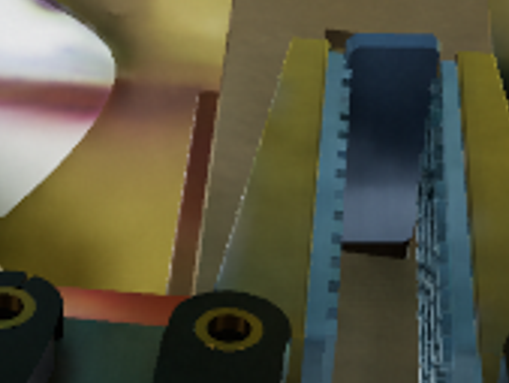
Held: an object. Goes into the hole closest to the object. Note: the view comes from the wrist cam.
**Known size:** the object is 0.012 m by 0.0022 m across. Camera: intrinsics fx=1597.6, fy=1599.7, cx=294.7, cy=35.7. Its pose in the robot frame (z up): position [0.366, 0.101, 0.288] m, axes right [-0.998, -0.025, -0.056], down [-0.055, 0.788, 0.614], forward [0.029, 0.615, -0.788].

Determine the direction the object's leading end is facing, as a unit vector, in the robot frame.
[0.04, 1.00, 0.02]

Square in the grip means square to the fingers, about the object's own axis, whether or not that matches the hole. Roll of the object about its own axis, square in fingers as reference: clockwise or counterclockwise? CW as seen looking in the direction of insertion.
counterclockwise

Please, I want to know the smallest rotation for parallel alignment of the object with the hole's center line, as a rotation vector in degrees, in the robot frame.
[-1, 0, -4]

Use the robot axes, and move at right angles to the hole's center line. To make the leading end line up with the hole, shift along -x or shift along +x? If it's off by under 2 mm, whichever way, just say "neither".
neither

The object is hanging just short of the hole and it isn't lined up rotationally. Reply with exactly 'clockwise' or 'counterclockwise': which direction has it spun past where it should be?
counterclockwise

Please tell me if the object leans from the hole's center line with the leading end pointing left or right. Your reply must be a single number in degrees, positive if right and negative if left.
4

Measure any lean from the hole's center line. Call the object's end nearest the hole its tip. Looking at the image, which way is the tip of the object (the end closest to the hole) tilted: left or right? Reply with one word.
right

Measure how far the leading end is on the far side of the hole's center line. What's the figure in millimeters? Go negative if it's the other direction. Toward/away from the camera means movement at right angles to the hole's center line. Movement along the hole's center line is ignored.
-6.7

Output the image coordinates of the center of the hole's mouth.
[361, 242]

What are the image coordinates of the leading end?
[370, 238]

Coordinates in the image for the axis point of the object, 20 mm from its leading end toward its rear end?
[384, 127]

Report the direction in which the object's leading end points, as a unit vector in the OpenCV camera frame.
[-0.06, 0.80, 0.60]

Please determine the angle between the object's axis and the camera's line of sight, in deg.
46

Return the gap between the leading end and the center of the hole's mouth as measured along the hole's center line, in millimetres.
7.7

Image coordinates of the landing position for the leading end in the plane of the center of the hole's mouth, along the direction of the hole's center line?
[361, 276]
